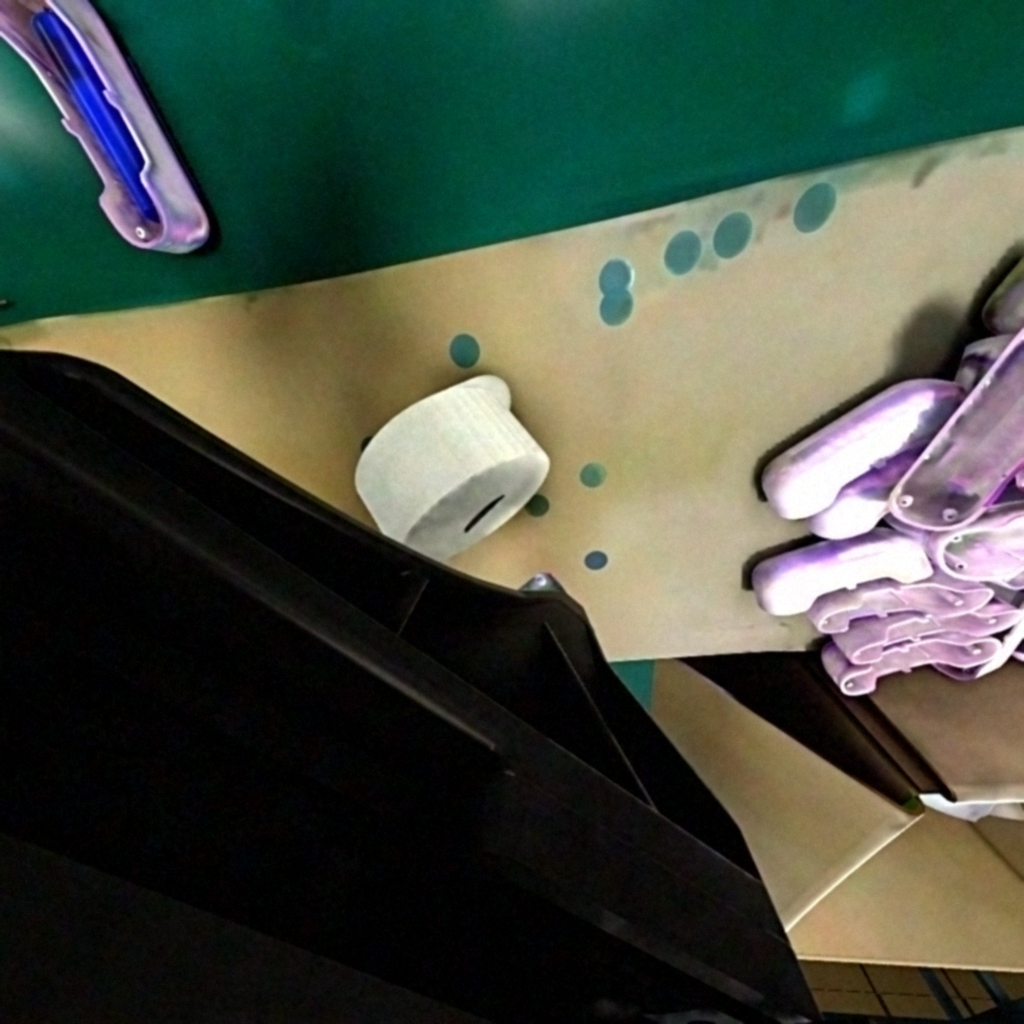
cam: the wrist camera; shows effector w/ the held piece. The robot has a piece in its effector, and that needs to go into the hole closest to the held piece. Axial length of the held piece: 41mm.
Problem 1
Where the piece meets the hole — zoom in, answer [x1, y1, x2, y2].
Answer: [440, 460, 600, 620]
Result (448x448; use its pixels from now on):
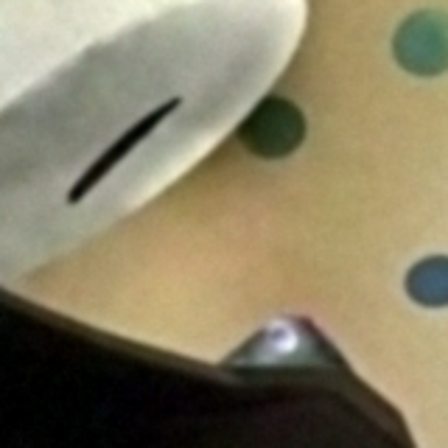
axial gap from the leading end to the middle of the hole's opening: 32.9 mm
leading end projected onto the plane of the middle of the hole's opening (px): (116, 161)
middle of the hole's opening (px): (114, 154)
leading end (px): (245, 340)
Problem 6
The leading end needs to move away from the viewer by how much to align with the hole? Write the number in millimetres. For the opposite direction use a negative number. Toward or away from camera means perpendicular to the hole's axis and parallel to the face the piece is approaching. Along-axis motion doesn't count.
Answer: -3.7
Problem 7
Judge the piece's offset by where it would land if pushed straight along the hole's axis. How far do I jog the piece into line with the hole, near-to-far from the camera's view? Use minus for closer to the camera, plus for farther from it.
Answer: -3.7 mm
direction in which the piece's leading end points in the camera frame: [-0.59, -0.77, 0.23]
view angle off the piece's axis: 88°
